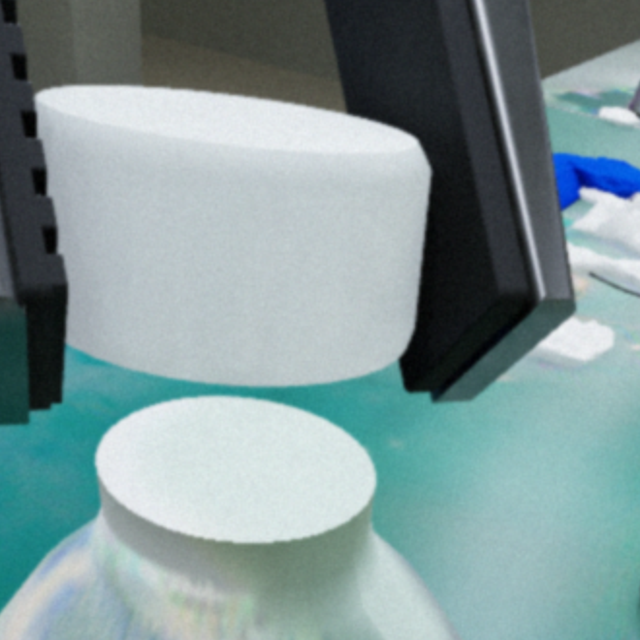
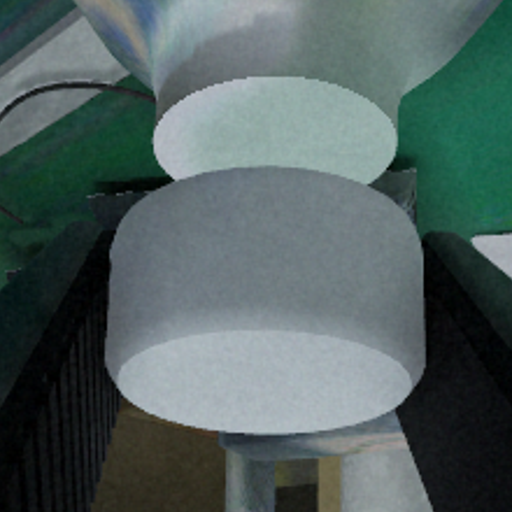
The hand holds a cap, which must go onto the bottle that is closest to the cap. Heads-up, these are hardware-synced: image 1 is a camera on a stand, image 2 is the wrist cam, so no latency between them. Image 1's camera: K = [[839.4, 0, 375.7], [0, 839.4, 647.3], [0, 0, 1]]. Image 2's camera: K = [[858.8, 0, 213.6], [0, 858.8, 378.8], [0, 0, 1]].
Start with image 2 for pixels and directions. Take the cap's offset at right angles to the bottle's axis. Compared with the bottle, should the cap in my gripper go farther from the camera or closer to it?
It should go farther from the camera.

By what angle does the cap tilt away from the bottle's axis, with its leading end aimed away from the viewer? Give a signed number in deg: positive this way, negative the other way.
5

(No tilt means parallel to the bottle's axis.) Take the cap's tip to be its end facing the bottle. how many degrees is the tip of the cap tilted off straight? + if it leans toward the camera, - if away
-5°

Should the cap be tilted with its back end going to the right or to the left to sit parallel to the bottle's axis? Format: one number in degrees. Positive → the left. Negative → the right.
0
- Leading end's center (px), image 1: [231, 318]
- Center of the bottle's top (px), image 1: [239, 461]
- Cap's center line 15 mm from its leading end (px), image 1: [234, 142]
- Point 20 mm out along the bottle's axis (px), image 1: [248, 272]
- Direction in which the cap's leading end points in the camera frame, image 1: [-0.12, 0.78, 0.61]
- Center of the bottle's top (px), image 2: [273, 150]
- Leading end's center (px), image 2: [264, 254]
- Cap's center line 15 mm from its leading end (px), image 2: [263, 373]
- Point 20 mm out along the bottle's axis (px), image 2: [270, 301]
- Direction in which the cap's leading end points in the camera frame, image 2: [0.03, -0.93, 0.36]
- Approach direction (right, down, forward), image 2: [0.04, -0.96, 0.28]
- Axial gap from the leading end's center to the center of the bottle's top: 15 mm
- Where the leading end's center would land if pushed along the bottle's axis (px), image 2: [267, 141]
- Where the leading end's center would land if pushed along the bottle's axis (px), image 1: [227, 452]

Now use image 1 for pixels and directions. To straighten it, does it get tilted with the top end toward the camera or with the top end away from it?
Top toward

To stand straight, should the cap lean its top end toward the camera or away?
toward

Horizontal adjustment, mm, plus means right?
1 mm

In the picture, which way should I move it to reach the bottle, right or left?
right

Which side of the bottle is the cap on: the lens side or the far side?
the far side

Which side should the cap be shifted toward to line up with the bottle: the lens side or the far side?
the lens side
